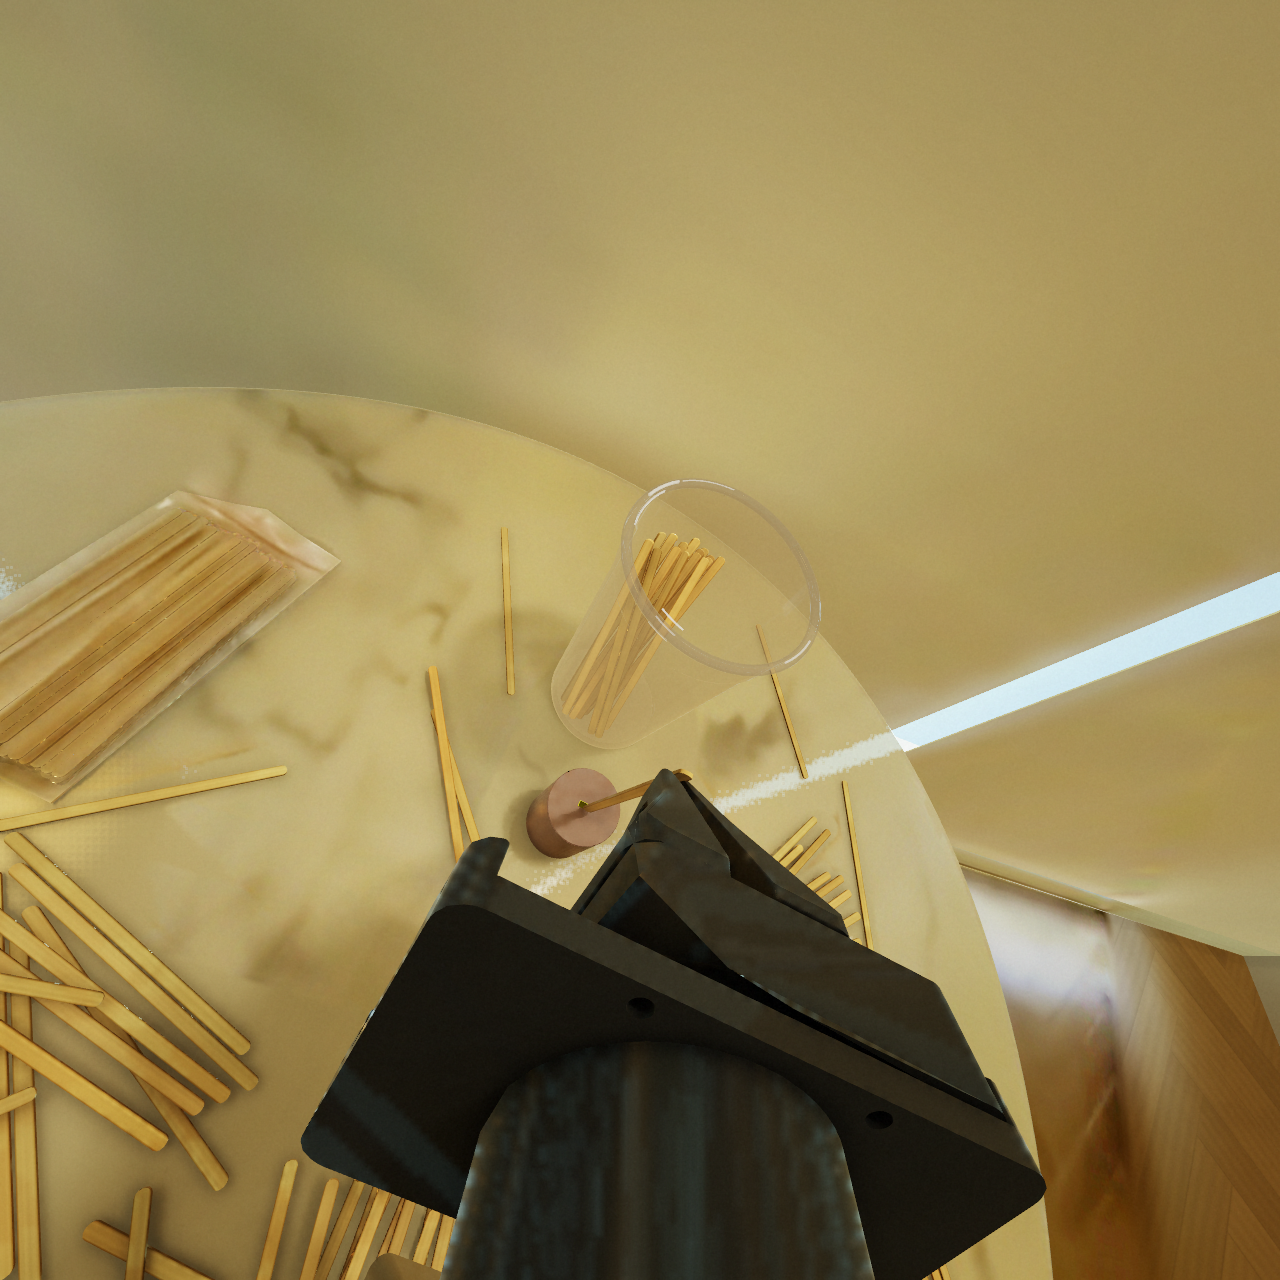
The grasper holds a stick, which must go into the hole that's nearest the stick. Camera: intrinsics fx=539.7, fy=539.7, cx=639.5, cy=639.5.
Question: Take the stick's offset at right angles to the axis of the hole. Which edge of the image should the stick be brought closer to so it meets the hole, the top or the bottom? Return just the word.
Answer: top
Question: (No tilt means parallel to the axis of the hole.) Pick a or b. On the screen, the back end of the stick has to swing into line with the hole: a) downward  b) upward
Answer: b
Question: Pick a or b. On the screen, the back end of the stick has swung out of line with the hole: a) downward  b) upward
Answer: a
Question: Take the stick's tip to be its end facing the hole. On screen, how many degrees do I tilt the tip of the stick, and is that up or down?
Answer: 7°, down
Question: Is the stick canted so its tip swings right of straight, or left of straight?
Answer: Right
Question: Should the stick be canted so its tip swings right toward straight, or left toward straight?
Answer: Left
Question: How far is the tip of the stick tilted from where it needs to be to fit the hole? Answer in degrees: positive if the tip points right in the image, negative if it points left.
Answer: +5°
